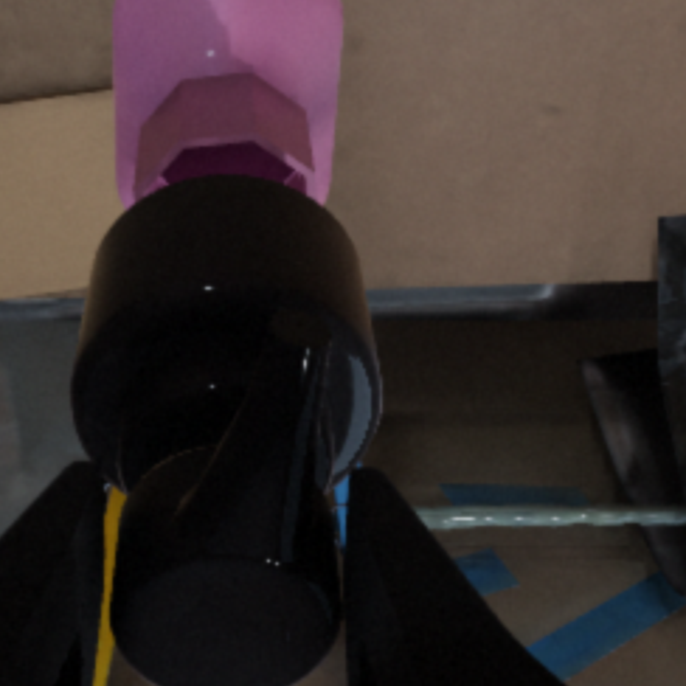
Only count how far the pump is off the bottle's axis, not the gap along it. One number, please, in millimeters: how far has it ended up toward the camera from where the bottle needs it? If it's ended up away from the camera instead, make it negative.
+6.5 mm
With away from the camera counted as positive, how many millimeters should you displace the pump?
6.5 mm
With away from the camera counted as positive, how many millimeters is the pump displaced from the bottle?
-6.5 mm
